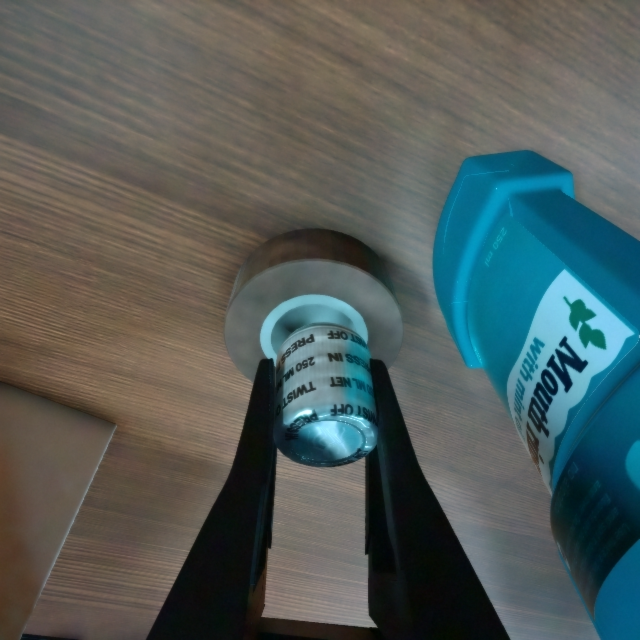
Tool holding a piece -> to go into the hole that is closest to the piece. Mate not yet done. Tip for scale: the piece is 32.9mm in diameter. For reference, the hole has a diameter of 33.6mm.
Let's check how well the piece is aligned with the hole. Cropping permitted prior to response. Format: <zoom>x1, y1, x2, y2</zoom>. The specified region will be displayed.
<zoom>200, 240, 440, 480</zoom>
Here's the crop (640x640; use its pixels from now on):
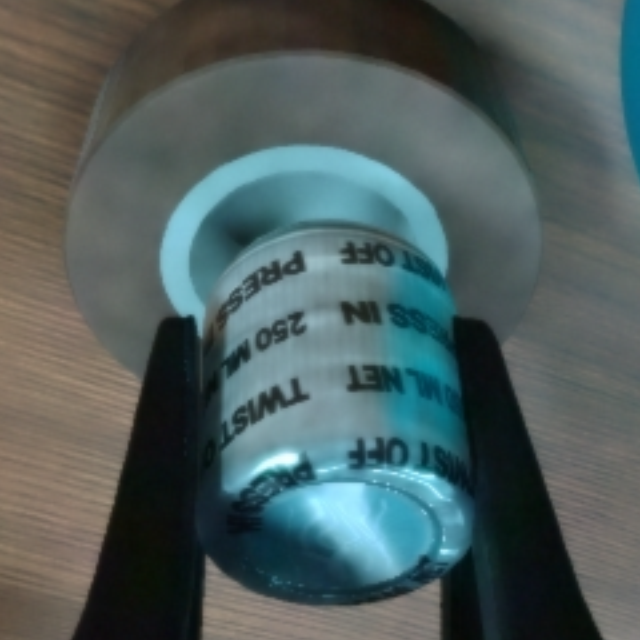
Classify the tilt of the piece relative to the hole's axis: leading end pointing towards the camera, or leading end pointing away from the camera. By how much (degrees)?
5° towards
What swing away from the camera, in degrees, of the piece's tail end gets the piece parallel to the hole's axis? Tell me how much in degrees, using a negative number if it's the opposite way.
-5
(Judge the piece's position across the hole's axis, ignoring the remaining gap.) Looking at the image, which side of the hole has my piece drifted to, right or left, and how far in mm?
Right, 3.3 mm
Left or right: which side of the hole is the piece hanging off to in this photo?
right
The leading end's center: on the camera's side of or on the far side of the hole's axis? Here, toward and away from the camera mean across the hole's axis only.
Camera's side
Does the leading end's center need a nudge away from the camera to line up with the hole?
Yes
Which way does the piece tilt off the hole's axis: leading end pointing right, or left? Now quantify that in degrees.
0°
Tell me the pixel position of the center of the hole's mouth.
(304, 266)
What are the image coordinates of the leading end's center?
(328, 300)
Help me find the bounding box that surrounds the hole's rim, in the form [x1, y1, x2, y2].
[188, 171, 419, 349]
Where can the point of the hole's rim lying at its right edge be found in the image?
(420, 263)
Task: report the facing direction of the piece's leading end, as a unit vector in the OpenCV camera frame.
[-0.02, -0.65, 0.76]
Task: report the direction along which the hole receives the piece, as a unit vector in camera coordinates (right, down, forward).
[-0.02, -0.59, 0.81]
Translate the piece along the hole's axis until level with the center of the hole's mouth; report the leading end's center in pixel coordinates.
(326, 241)
